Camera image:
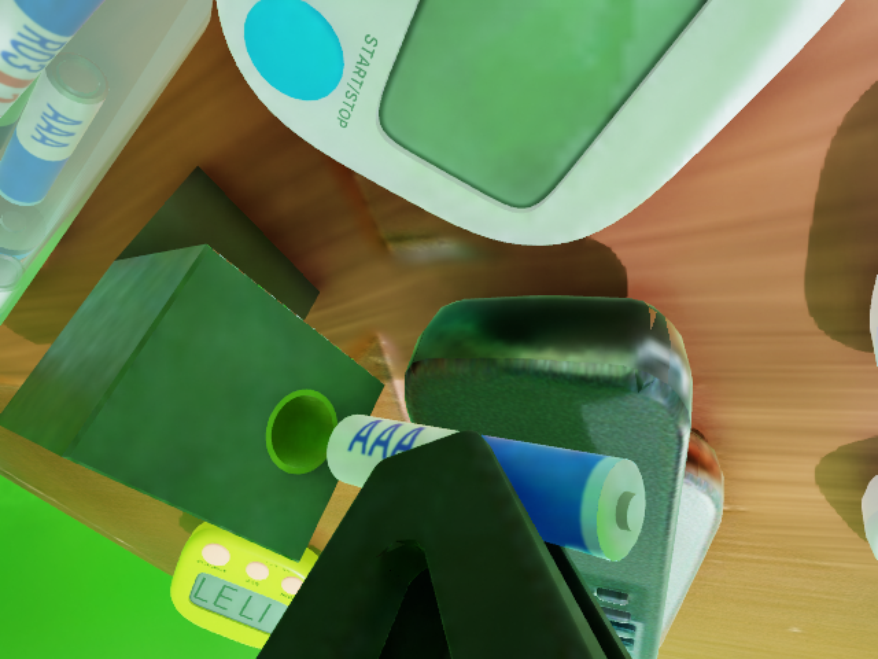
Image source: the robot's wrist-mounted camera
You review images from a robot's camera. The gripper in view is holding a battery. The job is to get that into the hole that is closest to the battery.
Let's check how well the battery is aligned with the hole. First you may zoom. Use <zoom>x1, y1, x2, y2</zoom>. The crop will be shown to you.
<zoom>280, 299, 640, 659</zoom>
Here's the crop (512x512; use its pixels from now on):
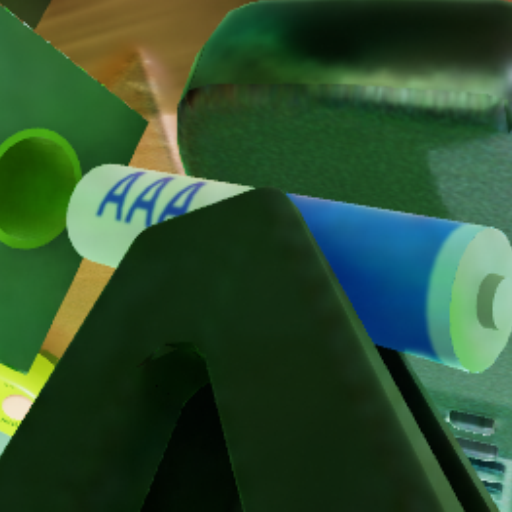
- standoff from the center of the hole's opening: 9.7 mm
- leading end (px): (103, 211)
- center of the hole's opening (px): (33, 188)
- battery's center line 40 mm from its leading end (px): (437, 288)
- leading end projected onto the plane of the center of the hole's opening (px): (50, 199)
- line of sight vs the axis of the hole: 35 degrees

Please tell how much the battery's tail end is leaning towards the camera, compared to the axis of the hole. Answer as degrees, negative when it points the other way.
0

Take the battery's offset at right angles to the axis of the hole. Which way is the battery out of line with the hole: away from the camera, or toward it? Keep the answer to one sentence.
It is out of line away from the camera.

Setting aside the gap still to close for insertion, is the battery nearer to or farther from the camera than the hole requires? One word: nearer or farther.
farther
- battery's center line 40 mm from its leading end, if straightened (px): (435, 288)
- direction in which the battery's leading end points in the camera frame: [-0.73, -0.01, 0.69]
